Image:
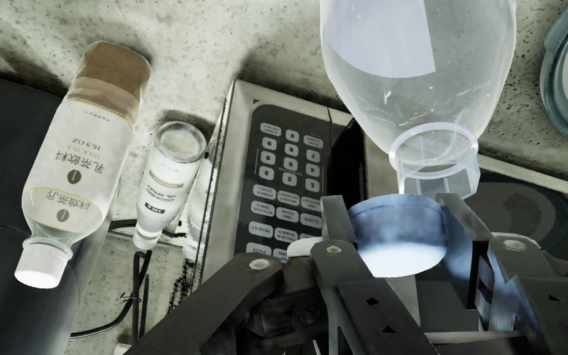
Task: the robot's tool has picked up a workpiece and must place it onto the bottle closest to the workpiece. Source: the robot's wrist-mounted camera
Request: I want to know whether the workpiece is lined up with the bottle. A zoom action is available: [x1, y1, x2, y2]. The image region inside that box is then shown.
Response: [270, 75, 550, 355]
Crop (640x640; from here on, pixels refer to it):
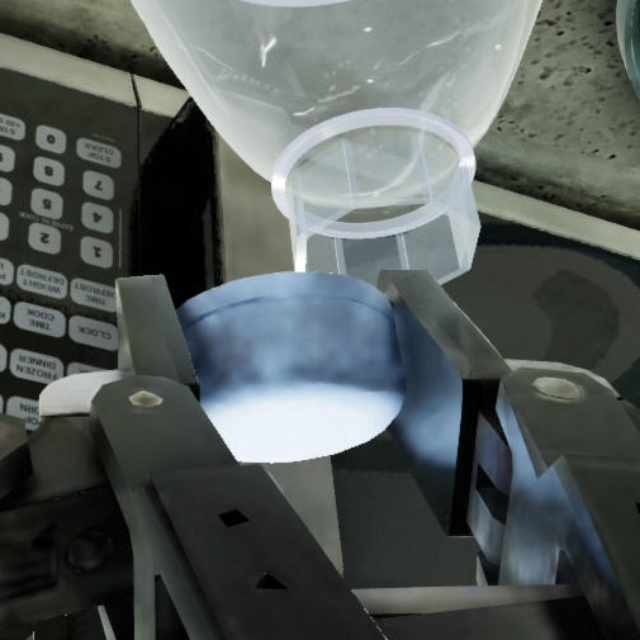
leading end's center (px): [274, 325]
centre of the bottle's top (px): [385, 254]
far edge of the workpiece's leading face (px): [283, 371]
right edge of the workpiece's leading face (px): [391, 308]
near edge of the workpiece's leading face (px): [263, 270]
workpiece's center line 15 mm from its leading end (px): [289, 422]
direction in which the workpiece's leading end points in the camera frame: [-0.02, -0.85, 0.53]
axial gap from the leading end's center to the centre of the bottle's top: 10.8 mm
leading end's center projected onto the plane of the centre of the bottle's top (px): [269, 263]
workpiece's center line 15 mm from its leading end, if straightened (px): [282, 418]
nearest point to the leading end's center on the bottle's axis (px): [394, 316]

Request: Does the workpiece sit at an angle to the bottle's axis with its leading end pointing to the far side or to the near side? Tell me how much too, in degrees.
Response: near side, 6 deg

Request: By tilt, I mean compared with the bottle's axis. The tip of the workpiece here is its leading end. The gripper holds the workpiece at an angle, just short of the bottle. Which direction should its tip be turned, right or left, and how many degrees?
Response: Right, 3 degrees

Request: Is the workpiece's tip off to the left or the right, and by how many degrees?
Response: The left, 3°
